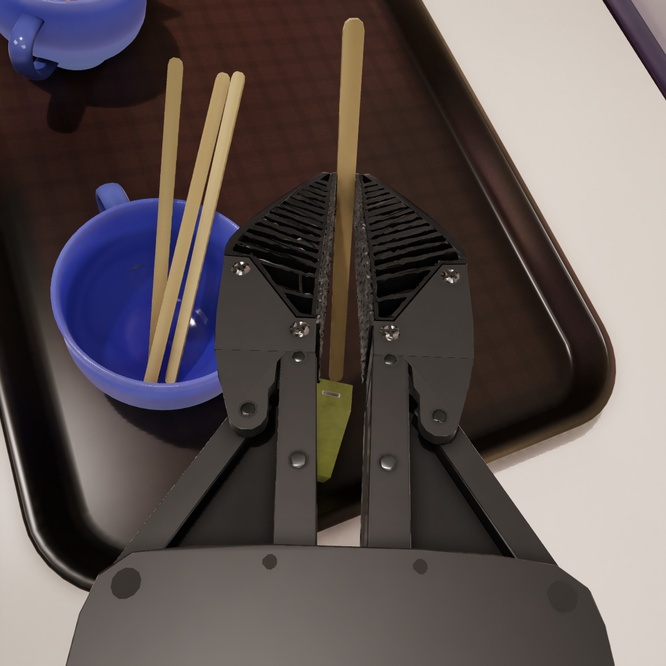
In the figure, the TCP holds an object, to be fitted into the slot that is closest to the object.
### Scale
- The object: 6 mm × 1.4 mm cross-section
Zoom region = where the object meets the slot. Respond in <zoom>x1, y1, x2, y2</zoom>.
<zoom>280, 320, 380, 420</zoom>
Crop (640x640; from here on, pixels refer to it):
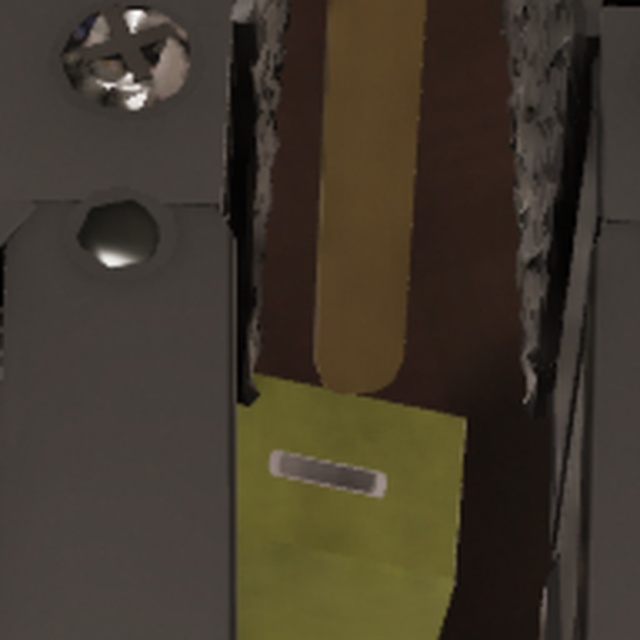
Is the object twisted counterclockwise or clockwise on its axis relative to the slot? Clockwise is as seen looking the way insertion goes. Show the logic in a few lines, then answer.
Across its leading end, its midline runs from (319, 390) to (394, 383)
Matched to the slot, that would run from (319, 383) to (395, 390)
So it's rolled about 14° counterclockwise
Answer: counterclockwise
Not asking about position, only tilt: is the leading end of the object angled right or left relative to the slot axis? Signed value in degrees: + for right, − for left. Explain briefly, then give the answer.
Leading end at (357, 386)
20 mm back along its center line: (368, 169)
If it were straight, that would be at (423, 146)
The difference has a component of 46.7 px left
At about 15.99 px/mm, that's 46.7 / 15.99 = 2.9 mm
Its tail end leans asin(2.9 / 20) = 8° that way, so its leading end points right
Answer: +8
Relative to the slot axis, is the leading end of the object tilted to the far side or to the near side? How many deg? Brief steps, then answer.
If it were straight, the object would be seen about 51° from end-on
It's seen about 42° from end-on
Its tail end leans 51 - 42 = 9° to the near side, so its leading end points to the far side
Answer: 9° to the far side
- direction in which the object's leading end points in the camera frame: [-0.03, 0.73, 0.68]
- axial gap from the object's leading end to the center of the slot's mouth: 8.1 mm
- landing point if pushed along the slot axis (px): (332, 477)
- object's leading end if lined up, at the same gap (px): (352, 382)
